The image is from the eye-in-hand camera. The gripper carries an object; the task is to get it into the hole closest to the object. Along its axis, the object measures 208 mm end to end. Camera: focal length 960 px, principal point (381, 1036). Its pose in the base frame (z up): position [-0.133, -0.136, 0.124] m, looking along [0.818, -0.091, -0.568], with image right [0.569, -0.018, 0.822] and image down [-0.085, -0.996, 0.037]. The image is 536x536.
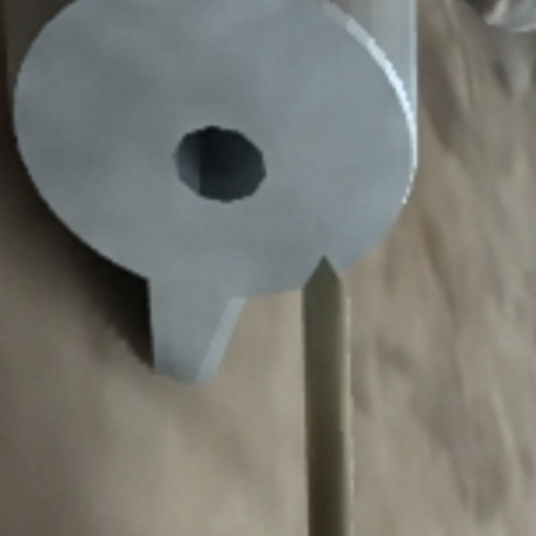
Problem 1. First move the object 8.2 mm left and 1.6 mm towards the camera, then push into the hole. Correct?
Yes. It's already straight, so go ahead.
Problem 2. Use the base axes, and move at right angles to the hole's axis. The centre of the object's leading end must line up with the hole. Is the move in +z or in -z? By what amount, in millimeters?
-z, 5.3 mm
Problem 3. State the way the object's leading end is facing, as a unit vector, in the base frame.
[-0.02, 1.00, 0.01]
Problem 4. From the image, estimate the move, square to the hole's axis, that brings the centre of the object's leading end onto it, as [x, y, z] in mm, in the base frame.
[-6.5, 0.0, -5.3]
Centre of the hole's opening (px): (220, 166)
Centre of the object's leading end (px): (324, 254)
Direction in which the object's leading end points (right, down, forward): [-0.02, -0.99, -0.11]
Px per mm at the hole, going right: 12.7
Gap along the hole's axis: 5.1 mm
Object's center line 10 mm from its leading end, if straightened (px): (327, 382)
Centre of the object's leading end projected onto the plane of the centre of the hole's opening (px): (322, 187)
